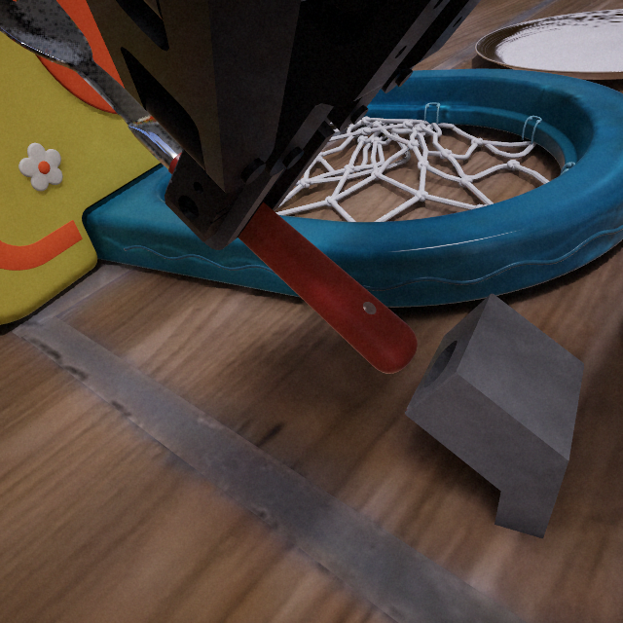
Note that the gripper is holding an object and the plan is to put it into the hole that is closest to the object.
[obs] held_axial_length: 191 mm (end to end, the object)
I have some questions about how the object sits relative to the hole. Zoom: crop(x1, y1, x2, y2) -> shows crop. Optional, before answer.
crop(200, 200, 470, 470)
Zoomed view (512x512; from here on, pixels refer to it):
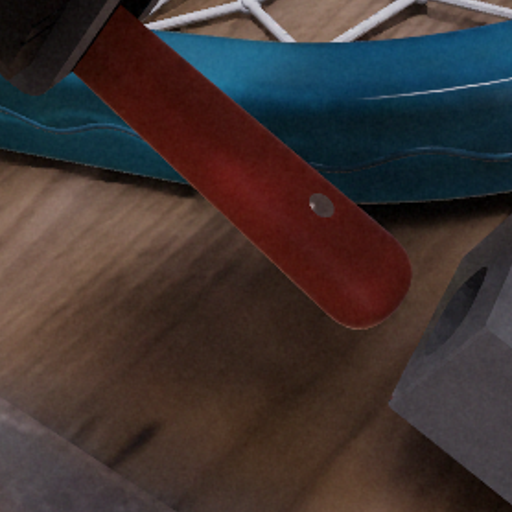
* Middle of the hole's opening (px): [455, 310]
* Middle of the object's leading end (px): [396, 306]
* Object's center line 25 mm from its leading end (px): [273, 194]
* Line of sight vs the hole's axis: 78 degrees
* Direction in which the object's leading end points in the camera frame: [0.74, 0.68, -0.02]
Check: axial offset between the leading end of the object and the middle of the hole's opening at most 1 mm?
No
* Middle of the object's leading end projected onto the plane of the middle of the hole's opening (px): [433, 335]
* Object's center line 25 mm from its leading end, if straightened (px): [265, 203]
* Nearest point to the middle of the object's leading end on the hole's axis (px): [418, 281]
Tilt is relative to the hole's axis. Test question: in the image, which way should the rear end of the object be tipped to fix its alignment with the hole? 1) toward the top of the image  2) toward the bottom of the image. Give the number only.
2
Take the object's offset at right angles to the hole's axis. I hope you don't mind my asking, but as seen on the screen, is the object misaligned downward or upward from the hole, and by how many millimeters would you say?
Downward, 5 mm
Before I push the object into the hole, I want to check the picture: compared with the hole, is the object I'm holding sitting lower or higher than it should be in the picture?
lower
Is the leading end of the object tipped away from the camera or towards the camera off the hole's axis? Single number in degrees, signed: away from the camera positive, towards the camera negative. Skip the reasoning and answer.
+2
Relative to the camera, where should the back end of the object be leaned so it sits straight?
Away from the camera
